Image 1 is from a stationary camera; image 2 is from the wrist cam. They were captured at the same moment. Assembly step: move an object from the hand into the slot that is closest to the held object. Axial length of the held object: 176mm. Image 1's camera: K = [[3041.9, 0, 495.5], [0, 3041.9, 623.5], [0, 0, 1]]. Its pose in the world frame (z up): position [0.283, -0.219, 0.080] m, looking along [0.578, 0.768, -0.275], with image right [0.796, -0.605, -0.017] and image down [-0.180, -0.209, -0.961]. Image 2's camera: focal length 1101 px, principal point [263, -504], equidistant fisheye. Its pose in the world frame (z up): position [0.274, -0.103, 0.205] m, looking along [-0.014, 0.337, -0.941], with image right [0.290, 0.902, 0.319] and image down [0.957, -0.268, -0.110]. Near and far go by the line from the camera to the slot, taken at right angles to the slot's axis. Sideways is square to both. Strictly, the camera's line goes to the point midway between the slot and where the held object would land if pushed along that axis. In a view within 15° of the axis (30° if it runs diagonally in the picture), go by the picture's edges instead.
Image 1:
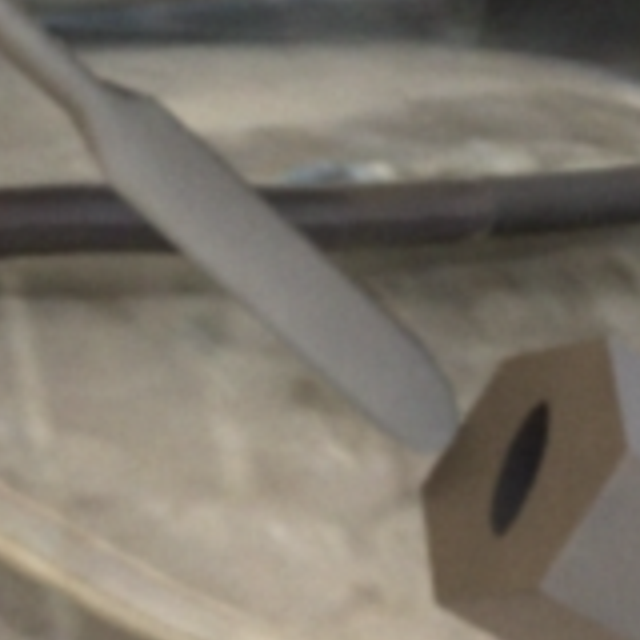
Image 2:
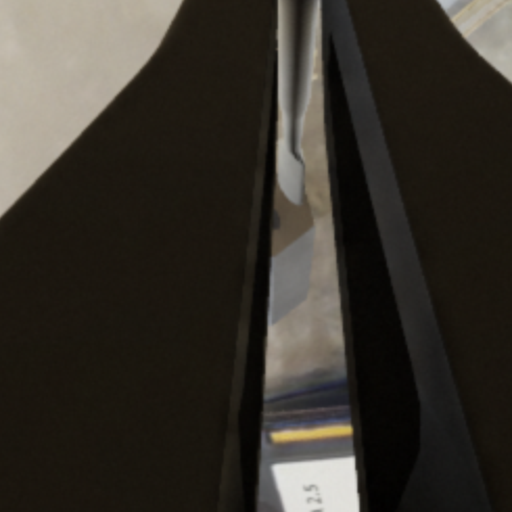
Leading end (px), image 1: [452, 434]
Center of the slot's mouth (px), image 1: [520, 468]
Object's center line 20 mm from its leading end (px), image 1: [234, 234]
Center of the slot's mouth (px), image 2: [263, 210]
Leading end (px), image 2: [289, 198]
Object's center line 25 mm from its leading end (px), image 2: [291, 158]
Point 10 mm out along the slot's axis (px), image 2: [263, 187]
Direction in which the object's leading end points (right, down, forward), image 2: [0.01, 0.78, 0.63]
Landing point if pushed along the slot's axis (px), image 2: [289, 203]
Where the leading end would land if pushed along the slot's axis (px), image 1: [480, 450]
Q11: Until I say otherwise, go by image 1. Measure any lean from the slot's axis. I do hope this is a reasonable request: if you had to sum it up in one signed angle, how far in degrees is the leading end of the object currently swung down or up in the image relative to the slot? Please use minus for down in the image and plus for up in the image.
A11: -9°
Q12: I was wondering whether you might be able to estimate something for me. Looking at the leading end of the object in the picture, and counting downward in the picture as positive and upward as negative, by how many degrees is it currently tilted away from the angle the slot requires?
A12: +9°
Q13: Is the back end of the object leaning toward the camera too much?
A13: Yes
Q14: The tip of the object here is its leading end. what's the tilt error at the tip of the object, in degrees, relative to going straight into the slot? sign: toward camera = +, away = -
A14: -4°
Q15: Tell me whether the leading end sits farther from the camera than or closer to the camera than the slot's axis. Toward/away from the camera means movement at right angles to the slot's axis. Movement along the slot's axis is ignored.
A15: Farther
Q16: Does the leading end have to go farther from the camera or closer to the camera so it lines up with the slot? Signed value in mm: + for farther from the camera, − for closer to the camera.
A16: -4.7
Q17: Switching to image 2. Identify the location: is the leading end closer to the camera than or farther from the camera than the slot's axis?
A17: Farther
